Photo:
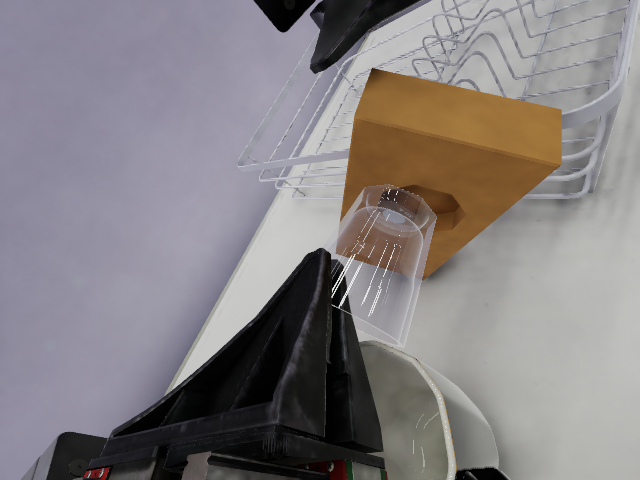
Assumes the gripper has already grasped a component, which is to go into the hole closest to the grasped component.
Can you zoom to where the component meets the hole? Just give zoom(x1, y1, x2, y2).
zoom(320, 80, 560, 320)
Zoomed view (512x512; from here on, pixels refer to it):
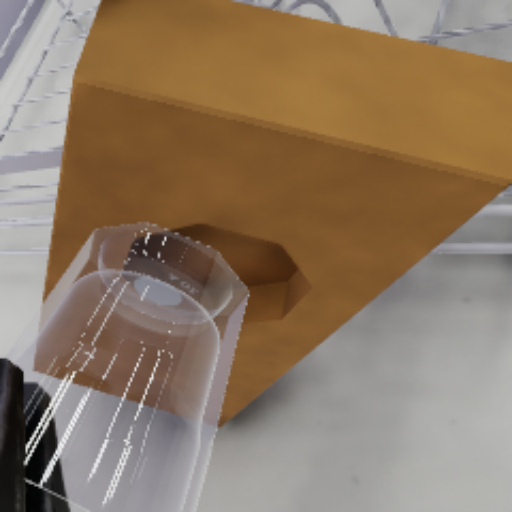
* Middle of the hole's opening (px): [210, 280]
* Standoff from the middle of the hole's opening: 5.5 mm
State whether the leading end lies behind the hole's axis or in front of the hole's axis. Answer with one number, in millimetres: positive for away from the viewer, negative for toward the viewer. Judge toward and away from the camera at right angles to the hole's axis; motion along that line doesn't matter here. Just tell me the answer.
-7.9
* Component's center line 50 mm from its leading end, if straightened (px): [121, 438]
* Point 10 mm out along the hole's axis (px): [203, 310]
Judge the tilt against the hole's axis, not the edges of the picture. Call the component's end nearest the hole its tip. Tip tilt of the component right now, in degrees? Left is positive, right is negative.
-9°
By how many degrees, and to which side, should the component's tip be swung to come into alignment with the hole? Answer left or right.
9 degrees, left
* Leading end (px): [163, 273]
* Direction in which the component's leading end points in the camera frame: [0.45, -0.85, 0.28]
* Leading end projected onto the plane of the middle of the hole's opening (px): [168, 257]
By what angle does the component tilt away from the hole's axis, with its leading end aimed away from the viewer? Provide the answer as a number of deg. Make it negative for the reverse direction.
-3
